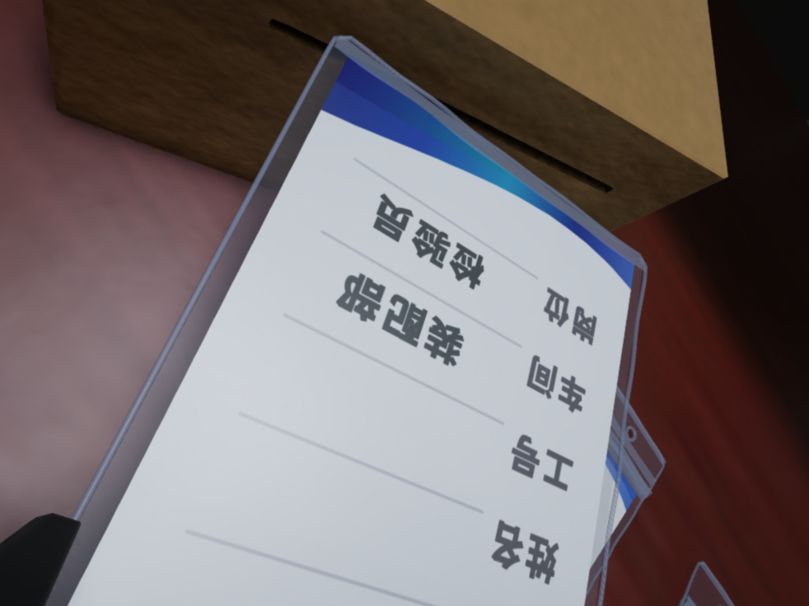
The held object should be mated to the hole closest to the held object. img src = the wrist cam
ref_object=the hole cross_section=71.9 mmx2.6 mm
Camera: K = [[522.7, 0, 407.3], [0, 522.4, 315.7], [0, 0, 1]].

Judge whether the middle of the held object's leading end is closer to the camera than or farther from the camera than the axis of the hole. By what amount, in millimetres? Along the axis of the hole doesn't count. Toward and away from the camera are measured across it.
1 mm farther
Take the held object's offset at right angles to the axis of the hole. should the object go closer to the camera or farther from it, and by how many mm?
closer to the camera, 1 mm
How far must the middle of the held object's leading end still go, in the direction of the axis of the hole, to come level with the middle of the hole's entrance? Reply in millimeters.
7 mm
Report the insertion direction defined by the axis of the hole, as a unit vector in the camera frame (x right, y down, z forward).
[0.10, -0.94, 0.33]
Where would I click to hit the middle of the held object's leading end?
[514, 160]
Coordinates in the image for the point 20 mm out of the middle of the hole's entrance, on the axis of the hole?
[460, 218]
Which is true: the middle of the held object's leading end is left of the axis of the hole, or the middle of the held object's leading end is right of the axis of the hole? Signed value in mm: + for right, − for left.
8
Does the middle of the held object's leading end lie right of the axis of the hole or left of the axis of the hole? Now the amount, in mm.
8 mm right
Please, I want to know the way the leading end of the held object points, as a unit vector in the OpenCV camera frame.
[0.29, -0.87, 0.40]
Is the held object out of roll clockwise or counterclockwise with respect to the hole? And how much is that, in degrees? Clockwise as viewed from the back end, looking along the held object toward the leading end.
1° clockwise
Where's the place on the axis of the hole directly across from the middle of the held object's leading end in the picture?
[465, 155]
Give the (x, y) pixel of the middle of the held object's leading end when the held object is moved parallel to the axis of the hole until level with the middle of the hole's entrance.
[516, 124]
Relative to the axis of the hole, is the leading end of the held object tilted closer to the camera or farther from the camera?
farther
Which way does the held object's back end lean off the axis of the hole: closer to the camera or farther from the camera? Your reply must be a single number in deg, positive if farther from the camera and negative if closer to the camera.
-7
